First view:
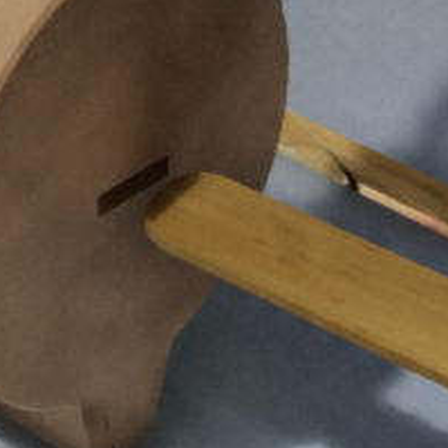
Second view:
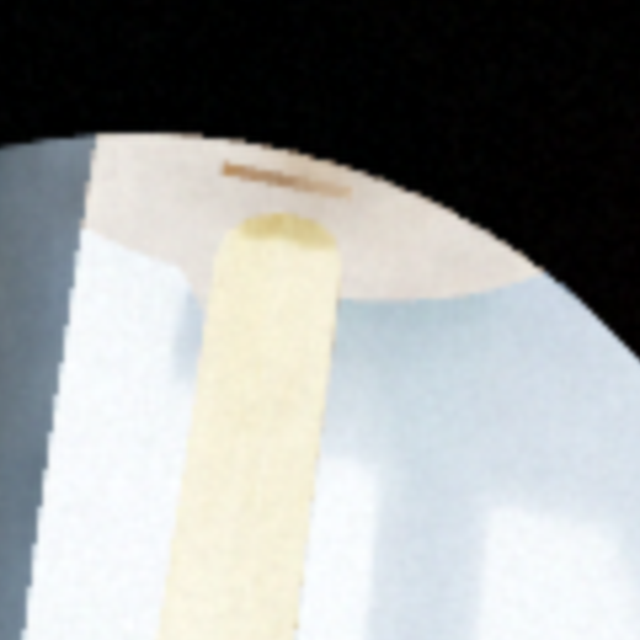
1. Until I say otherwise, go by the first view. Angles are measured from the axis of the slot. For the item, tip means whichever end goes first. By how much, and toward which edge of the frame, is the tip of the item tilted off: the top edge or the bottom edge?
2° toward the bottom edge
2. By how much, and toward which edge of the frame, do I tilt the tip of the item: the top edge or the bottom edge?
2° toward the top edge
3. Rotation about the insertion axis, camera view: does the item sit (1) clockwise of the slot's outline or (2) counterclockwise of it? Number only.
2
